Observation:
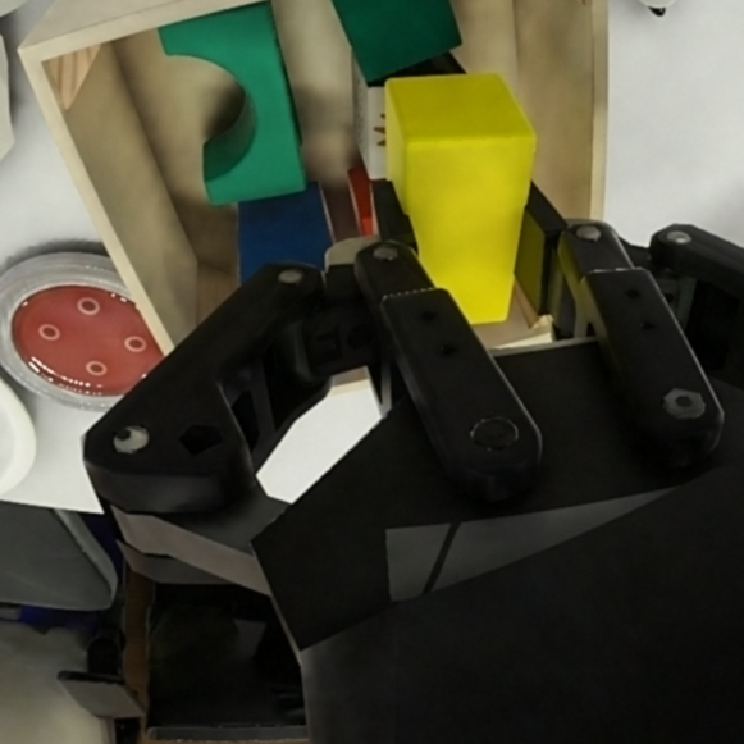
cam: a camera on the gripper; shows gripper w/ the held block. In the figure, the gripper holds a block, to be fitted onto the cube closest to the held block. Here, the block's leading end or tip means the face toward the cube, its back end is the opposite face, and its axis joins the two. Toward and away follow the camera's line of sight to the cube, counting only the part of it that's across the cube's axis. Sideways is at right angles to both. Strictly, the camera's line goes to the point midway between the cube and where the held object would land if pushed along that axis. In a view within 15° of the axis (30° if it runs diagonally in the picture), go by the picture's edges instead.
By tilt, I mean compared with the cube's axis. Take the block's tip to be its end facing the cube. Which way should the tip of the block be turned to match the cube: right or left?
Left

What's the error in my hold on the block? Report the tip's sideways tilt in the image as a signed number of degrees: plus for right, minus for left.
6°

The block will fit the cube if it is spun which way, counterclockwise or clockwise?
clockwise

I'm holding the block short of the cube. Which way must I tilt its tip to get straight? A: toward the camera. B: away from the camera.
B

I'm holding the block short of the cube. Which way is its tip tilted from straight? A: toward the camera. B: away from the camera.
A

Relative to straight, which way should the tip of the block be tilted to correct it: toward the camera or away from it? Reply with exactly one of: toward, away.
away

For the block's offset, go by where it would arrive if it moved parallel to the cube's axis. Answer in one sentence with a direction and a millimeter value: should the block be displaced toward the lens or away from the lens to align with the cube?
It should be displaced 3.9 mm toward the lens.

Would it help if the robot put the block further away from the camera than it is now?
No
